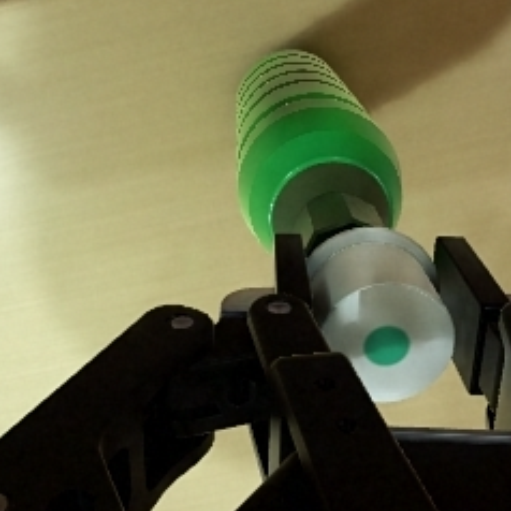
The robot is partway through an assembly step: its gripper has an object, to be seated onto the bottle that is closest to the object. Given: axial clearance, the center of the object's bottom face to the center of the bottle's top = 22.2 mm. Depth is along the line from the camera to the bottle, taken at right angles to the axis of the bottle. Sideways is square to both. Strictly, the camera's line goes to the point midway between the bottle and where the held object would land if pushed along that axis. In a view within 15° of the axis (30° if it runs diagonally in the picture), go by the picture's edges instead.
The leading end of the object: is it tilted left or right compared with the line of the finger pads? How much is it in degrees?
Left, 2 degrees
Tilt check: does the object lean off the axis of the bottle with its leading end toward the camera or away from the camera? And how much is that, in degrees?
Away, 1 degree
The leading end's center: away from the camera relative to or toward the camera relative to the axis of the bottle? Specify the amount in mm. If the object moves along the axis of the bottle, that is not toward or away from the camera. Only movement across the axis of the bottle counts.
Toward, 3.7 mm
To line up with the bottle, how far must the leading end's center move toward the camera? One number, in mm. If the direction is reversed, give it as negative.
-3.7
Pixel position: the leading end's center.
(365, 292)
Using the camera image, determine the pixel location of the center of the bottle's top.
(347, 265)
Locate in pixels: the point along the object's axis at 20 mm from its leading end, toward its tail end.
(383, 337)
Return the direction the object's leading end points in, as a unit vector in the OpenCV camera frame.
[-0.01, -0.33, 0.94]
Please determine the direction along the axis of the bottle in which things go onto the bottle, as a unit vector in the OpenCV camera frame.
[-0.01, -0.34, 0.94]
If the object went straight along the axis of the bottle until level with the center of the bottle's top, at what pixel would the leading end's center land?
(350, 252)
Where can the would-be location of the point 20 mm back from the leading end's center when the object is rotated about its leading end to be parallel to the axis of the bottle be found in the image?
(384, 338)
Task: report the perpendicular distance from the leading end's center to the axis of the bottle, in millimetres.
4.2 mm
